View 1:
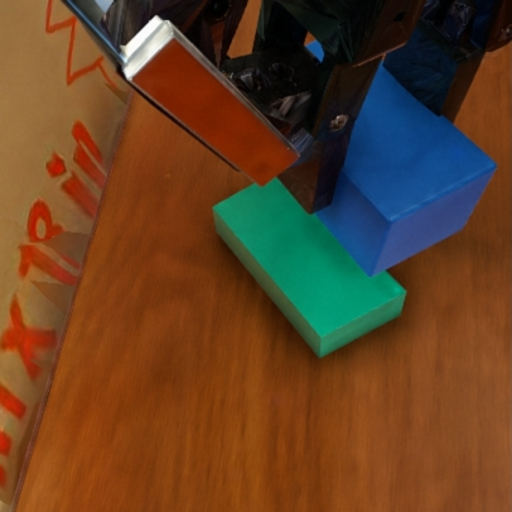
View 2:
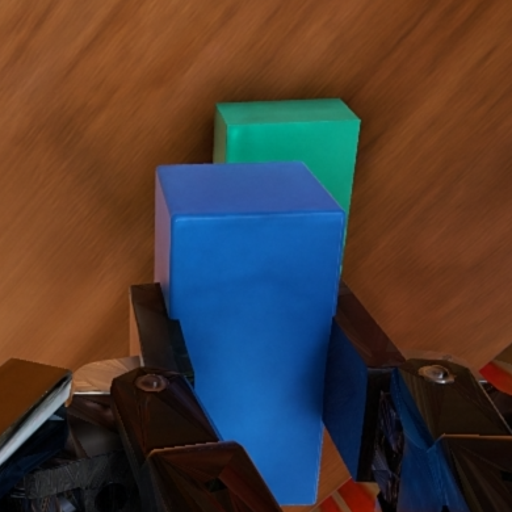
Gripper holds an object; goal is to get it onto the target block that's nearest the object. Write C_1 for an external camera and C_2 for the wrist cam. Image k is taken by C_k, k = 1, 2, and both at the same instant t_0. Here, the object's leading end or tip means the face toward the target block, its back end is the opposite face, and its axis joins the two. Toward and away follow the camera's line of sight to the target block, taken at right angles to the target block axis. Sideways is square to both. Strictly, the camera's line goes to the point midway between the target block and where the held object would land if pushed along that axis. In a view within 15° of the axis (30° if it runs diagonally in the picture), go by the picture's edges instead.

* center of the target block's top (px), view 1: (300, 245)
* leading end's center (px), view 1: (348, 181)
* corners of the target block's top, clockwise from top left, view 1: (211, 206), (284, 166), (407, 291), (320, 338)
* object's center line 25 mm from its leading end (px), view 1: (362, 125)
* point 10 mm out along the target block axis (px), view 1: (301, 226)
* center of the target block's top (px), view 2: (282, 250)
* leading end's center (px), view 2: (222, 299)
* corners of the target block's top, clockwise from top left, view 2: (226, 124), (361, 118), (331, 358), (214, 363)
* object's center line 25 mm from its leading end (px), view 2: (246, 359)
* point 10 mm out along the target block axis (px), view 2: (293, 271)
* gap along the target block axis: 1.78 cm
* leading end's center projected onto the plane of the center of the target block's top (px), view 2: (209, 258)
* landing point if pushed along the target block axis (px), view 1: (344, 217)

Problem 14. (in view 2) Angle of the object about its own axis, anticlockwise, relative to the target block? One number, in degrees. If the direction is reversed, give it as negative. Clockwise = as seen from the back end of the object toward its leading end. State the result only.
-0.8

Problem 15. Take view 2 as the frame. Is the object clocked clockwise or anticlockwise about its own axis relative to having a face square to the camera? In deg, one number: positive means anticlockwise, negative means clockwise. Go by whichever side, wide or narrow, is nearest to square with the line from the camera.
-21.6

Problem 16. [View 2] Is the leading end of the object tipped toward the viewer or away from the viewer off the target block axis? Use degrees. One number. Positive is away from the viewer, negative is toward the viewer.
+5.6

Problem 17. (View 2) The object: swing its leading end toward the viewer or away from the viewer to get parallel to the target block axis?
toward

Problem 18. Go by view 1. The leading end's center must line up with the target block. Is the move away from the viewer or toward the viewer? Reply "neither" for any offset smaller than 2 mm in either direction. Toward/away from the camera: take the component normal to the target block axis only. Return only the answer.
toward

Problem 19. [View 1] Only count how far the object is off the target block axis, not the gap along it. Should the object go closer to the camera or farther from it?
Closer

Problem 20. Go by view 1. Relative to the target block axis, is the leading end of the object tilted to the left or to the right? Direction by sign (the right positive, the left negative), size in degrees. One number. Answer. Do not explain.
-4.0

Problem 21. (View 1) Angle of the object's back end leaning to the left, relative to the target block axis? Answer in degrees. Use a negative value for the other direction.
-4.0

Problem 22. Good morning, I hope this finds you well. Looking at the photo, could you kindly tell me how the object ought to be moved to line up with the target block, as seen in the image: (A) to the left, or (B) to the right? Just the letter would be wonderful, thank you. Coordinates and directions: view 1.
A

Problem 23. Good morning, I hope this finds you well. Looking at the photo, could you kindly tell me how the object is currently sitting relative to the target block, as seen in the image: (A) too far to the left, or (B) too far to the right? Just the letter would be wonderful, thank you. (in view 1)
B
